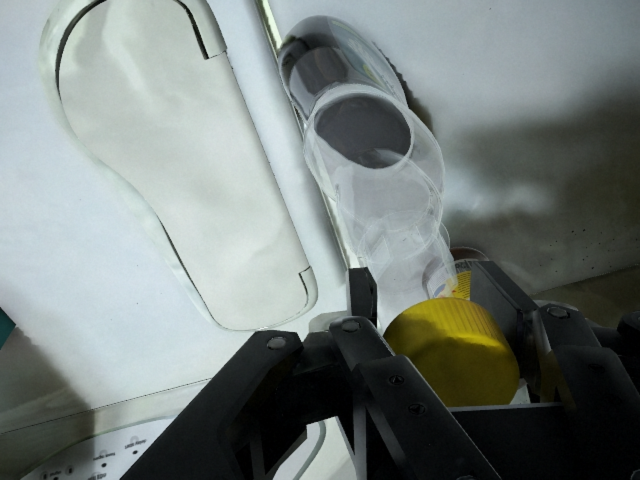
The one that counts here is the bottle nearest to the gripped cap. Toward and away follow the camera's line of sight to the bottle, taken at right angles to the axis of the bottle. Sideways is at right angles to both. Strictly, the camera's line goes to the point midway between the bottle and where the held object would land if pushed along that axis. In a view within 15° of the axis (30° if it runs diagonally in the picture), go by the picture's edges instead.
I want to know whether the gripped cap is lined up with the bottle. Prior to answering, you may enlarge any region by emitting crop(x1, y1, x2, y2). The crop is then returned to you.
crop(290, 210, 560, 480)
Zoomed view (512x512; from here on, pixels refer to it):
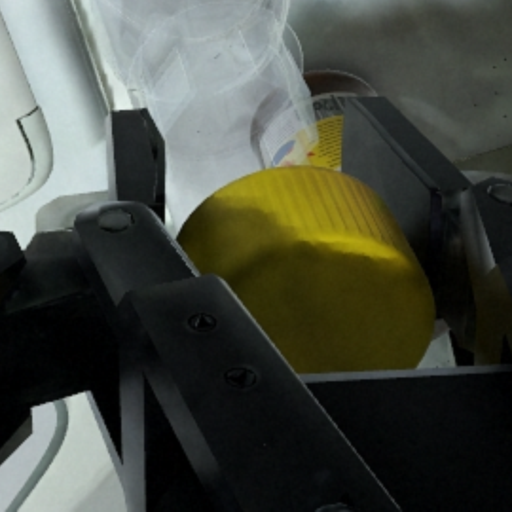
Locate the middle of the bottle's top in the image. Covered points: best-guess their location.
(238, 139)
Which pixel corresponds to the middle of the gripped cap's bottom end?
(283, 259)
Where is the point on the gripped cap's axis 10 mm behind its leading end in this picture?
(300, 305)
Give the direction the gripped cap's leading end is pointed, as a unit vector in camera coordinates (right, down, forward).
[-0.02, -0.45, 0.89]
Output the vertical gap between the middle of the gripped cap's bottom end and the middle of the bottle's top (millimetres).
26.8 mm
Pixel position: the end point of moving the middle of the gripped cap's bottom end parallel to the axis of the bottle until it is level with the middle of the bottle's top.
(241, 145)
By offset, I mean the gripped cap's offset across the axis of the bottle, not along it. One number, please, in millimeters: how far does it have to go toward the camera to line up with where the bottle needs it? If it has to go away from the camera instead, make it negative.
+1.6 mm
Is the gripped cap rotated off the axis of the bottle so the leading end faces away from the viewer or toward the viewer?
Away
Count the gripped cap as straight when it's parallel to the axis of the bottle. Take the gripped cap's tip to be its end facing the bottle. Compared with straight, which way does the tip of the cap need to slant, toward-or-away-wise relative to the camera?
Toward the camera
